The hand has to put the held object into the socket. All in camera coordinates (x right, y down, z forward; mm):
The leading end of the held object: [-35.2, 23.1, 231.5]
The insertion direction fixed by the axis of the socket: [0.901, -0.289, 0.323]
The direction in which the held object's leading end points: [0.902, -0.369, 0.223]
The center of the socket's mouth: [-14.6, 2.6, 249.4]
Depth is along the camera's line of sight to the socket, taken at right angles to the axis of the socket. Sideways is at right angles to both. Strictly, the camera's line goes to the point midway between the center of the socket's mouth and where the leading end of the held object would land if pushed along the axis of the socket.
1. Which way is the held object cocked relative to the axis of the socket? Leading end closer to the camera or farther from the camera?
closer
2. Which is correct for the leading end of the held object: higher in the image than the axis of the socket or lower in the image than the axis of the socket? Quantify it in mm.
13.4 mm lower
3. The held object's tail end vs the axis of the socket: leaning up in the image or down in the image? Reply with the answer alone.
down
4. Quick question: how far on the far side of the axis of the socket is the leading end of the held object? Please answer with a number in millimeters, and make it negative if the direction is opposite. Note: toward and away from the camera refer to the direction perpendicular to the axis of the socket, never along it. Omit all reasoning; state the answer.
-8.3
